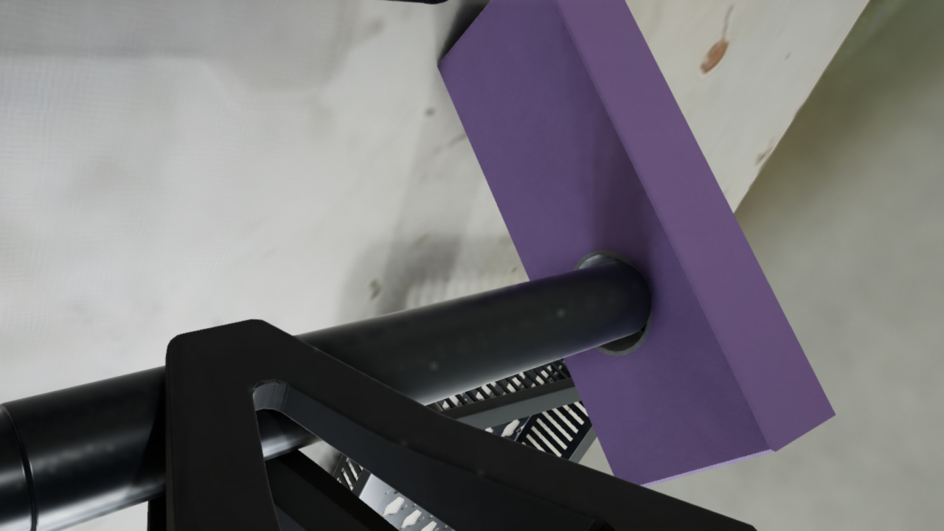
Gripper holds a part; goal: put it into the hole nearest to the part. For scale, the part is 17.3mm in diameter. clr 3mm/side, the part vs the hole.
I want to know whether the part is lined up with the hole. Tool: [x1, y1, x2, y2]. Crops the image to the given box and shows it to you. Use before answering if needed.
[380, 20, 770, 410]
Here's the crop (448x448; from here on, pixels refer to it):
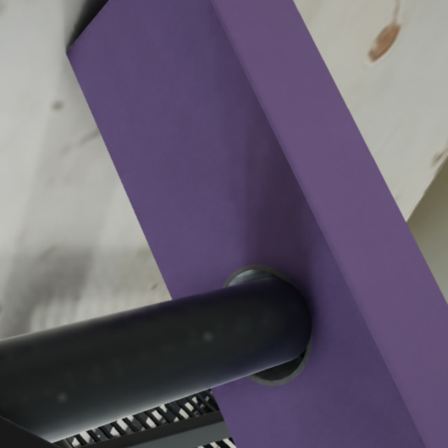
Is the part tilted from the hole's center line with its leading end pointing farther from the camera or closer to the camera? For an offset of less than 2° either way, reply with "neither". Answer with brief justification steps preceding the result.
If it were straight, the part would be seen about 41° from end-on
It's seen about 38° from end-on
Its tail end leans 41 - 38 = 3° closer to the camera, so its leading end points farther from the camera
=> Farther
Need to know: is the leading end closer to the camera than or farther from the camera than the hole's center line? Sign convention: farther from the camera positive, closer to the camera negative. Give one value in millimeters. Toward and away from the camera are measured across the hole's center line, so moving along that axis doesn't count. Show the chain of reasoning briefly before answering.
Leading end at (276, 319), hole at (261, 325)
Gap along the axis ≈ 0.8 mm
Pushed straight in, it lands at (278, 318)
Its miss has a component of 18.3 px closer to the camera
Scale that way ≈ 3.71 px/mm
Offset = 18.3 / 3.71 = 4.9 mm
=> -4.9
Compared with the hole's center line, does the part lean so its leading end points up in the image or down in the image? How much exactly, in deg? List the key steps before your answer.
Leading end at (276, 319)
50 mm back along its center line: (92, 372)
If it were straight, that would be at (84, 375)
The difference has a component of 1.0 px up in the image
At about 6.07 px/mm, that's 1.0 / 6.07 = 0.2 mm
Its tail end leans asin(0.2 / 50) = 0° that way
=> 0°
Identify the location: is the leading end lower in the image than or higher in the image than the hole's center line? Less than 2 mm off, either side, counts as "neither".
neither
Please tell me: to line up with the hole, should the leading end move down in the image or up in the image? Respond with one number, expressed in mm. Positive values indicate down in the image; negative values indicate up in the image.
+0.3
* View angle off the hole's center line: 42°
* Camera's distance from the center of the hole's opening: 18.5 cm
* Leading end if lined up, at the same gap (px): (259, 326)
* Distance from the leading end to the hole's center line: 4.9 mm
